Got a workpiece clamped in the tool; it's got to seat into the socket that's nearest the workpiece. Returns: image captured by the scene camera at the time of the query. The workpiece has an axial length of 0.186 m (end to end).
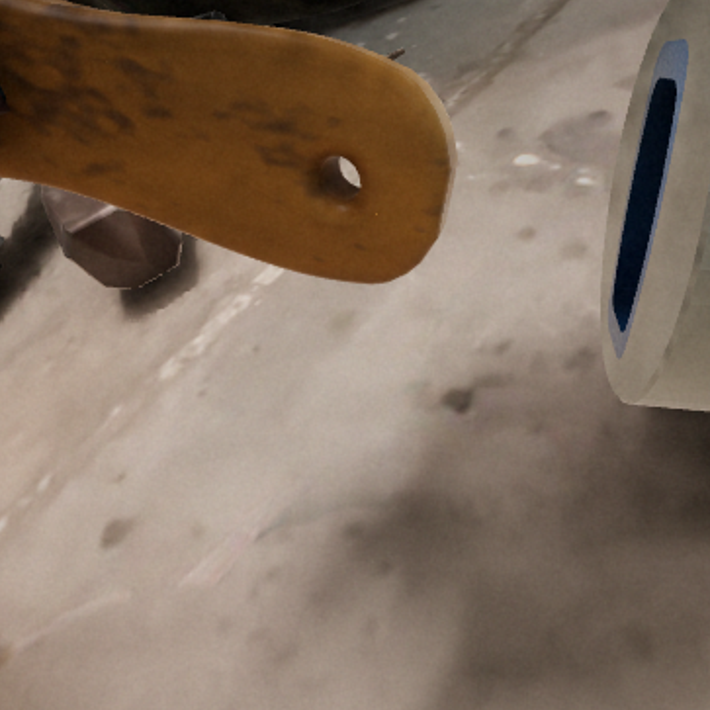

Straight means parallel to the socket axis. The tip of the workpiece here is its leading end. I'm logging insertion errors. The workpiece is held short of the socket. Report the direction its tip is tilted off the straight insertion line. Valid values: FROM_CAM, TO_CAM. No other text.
FROM_CAM
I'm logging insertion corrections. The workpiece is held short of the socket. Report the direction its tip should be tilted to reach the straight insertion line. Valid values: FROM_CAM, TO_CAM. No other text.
TO_CAM
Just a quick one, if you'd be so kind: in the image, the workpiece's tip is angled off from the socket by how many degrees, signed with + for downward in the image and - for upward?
+10.0°
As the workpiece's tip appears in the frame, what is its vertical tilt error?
Tip tilted down
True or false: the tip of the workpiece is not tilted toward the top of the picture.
True
